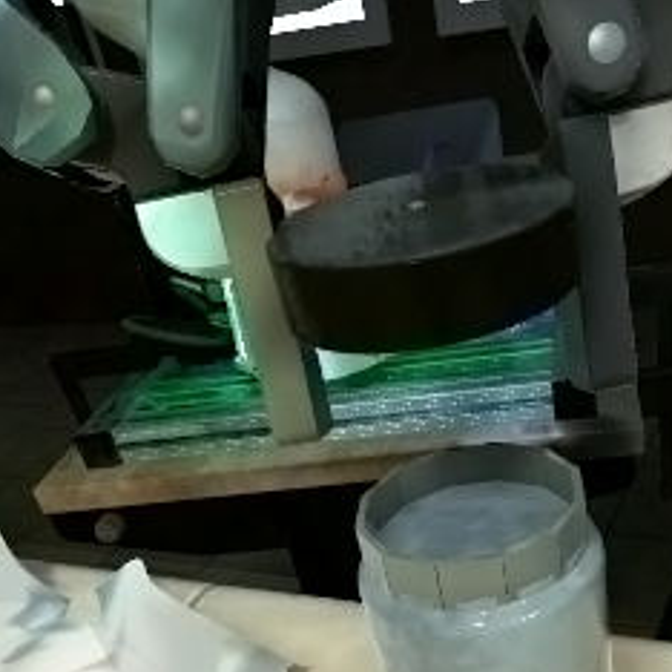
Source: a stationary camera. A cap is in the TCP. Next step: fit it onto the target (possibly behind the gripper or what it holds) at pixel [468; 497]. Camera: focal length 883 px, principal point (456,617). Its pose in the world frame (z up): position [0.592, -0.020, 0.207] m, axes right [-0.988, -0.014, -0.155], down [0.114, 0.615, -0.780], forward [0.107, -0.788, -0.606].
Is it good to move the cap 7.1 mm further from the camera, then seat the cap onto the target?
Not yet. That move goes the wrong way. Shift the cap 7.1 mm nearer to the camera. Then push it straight on.
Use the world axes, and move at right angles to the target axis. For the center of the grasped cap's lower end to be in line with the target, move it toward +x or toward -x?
-x
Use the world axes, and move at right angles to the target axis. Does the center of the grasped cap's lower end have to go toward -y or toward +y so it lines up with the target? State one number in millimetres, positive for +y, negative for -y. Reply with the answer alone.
+7.1
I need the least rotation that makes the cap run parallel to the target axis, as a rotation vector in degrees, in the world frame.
[1, -1, 0]
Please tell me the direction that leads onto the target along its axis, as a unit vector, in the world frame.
[0.00, 0.00, -1.00]
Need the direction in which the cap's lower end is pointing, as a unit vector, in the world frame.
[-0.01, -0.02, -1.00]
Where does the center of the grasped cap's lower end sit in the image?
(432,293)
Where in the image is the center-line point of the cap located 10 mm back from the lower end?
(419,223)
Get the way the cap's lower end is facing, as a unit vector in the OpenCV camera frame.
[0.17, 0.77, 0.62]
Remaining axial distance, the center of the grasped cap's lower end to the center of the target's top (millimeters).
31.4 mm
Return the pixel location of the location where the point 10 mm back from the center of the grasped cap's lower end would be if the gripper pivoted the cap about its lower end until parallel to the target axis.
(420,222)
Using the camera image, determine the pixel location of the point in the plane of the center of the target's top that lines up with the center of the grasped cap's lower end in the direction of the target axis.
(464,477)
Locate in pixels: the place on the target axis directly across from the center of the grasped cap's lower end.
(436,308)
